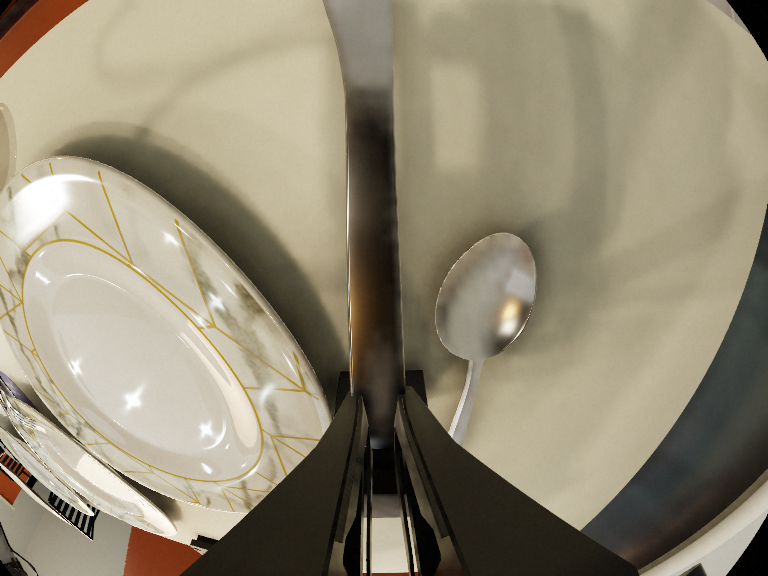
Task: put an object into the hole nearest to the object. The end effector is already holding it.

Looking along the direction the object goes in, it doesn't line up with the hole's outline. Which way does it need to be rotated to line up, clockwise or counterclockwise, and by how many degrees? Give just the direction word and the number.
clockwise 2.7
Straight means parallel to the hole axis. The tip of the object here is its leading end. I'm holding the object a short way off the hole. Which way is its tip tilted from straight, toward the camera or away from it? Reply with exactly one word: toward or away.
toward
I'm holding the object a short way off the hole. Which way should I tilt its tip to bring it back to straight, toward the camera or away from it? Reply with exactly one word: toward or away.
away
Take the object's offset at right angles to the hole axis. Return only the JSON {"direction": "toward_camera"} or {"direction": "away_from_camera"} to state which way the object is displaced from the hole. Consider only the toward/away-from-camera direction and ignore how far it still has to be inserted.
{"direction": "away_from_camera"}
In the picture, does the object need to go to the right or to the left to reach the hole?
It needs to go to the right.
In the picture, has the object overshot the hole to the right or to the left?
It has overshot to the left.
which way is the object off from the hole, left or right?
left
